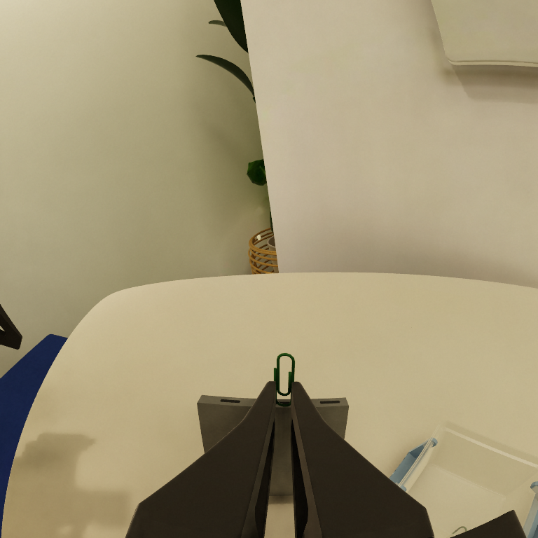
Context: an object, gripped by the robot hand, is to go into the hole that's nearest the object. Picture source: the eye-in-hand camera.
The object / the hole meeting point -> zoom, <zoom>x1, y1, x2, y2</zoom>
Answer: <zoom>240, 340, 360, 460</zoom>
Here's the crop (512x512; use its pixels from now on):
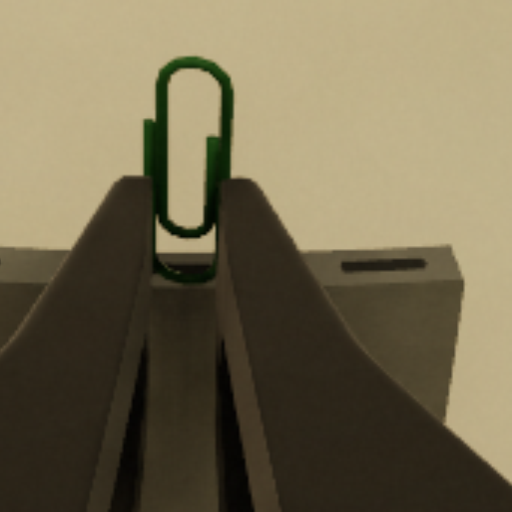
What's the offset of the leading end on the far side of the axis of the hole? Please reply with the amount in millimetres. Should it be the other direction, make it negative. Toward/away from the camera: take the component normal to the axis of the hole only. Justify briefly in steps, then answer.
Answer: Leading end at (184, 283), hole at (169, 269)
Gap along the axis ≈ 2.4 mm
Pushed straight in, it lands at (184, 302)
Its miss has a component of 33.9 px closer to the camera
Scale that way ≈ 5.13 px/mm
Offset = 33.9 / 5.13 = 6.6 mm
Answer: -6.6
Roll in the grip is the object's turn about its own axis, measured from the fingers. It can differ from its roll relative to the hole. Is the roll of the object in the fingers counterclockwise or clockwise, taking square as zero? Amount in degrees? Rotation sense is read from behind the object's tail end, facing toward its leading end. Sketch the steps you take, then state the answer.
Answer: Across its leading end, its midline runs from (155, 279) to (213, 287)
Square in the fingers, that would run from (154, 283) to (213, 283)
So it's rolled about 11° clockwise
Answer: Clockwise, 11°
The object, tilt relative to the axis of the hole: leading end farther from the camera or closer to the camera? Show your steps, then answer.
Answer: If it were straight, the object would be seen about 57° from end-on
It's seen about 42° from end-on
Its tail end leans 57 - 42 = 15° closer to the camera, so its leading end points farther from the camera
Answer: Farther
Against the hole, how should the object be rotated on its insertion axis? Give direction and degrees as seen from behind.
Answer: Anticlockwise 11°
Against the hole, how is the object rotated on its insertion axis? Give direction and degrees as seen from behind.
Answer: Clockwise 11°
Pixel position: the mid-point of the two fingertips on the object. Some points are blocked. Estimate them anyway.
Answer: (185, 223)
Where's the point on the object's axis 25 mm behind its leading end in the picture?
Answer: (187, 94)
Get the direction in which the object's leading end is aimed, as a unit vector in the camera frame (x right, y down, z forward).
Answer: [0.02, 0.94, 0.33]
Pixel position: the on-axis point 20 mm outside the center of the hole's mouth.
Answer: (170, 101)
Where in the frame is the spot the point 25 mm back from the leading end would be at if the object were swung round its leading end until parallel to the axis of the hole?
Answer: (186, 58)
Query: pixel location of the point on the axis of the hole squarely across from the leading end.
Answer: (169, 250)
